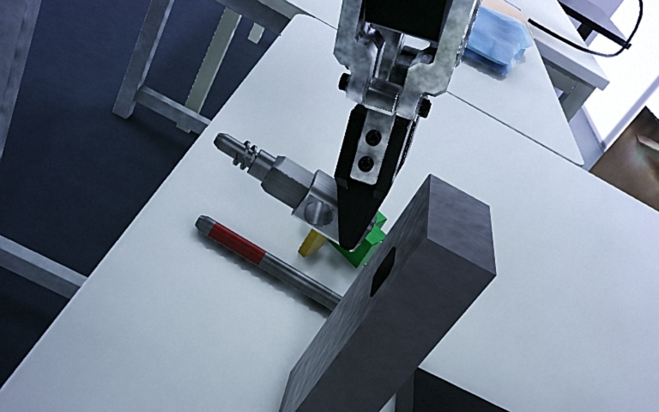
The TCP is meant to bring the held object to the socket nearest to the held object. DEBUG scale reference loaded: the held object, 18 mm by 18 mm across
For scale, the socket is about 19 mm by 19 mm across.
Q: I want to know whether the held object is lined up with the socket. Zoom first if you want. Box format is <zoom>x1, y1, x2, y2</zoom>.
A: <zoom>150, 70, 440, 360</zoom>
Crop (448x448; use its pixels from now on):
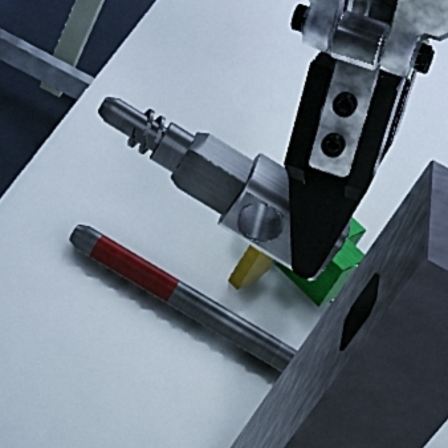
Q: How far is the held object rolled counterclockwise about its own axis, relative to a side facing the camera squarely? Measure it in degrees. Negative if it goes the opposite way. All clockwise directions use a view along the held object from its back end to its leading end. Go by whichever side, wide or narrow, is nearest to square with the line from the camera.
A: -31
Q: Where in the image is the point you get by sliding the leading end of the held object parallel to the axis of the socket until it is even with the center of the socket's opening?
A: [373, 268]
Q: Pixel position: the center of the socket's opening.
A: [359, 310]
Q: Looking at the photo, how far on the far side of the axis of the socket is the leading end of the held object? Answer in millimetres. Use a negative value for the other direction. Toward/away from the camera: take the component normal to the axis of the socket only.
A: +8.5
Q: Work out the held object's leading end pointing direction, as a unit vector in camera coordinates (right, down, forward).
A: [0.84, 0.52, 0.15]
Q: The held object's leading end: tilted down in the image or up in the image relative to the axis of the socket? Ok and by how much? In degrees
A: down, 3°
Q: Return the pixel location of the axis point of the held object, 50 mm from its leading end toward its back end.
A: [168, 145]
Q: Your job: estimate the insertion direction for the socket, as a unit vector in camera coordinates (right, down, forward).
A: [0.88, 0.47, 0.11]
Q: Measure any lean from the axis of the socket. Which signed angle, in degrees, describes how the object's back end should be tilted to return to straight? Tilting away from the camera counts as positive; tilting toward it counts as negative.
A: +2°
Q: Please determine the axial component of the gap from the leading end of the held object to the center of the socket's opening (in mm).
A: 12.5 mm
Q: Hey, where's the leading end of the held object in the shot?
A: [332, 246]
